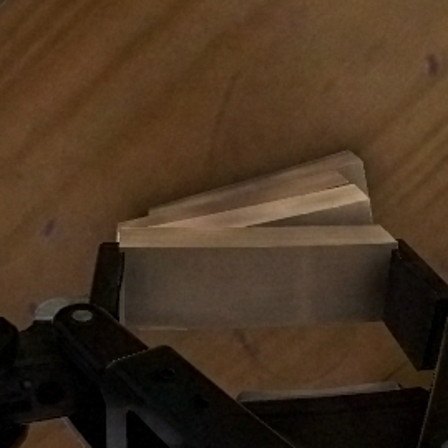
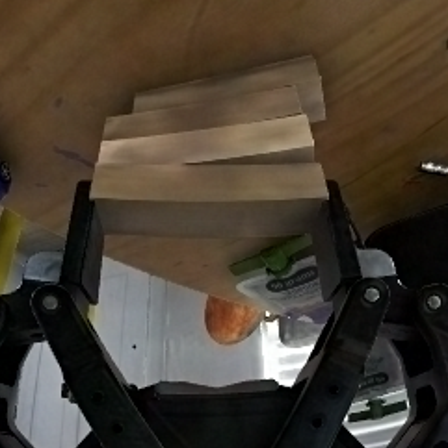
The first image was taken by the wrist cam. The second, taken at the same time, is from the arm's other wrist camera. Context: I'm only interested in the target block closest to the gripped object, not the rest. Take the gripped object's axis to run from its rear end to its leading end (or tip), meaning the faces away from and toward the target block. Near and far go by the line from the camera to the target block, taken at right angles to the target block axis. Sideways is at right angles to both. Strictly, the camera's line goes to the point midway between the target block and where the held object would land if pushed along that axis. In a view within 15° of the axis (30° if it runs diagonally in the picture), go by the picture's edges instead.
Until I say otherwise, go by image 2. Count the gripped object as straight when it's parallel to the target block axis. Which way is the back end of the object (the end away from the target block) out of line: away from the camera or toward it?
Toward it
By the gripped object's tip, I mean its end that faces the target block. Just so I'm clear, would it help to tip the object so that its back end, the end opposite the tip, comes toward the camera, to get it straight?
No
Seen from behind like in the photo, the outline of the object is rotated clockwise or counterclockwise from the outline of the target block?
clockwise
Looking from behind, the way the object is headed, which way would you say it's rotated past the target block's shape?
Clockwise.
